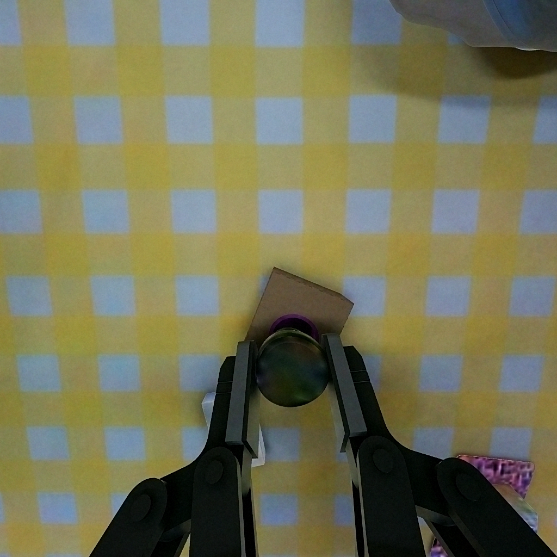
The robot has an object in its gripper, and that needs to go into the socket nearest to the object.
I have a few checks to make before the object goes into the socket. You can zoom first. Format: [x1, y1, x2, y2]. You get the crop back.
[230, 300, 350, 420]
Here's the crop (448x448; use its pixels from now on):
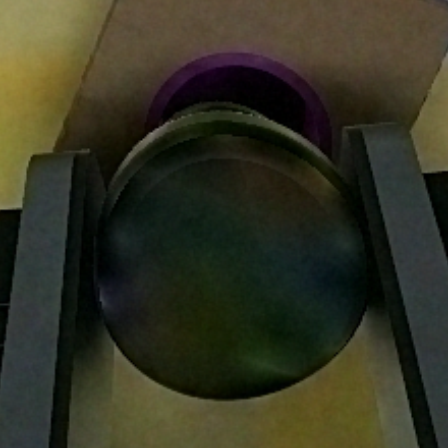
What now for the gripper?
Tilt the object's rear end 4° to the far side, pivoting on its leading end. Move the object 3 mm right and 1 mm to the near side. Then guide it straight in.
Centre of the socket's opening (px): (238, 142)
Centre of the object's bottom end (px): (222, 173)
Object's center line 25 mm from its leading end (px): (225, 254)
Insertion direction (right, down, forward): [0.00, -0.12, 0.99]
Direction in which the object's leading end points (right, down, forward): [0.03, -0.06, 1.00]
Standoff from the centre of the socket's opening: 8 mm
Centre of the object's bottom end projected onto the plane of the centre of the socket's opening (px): (219, 151)
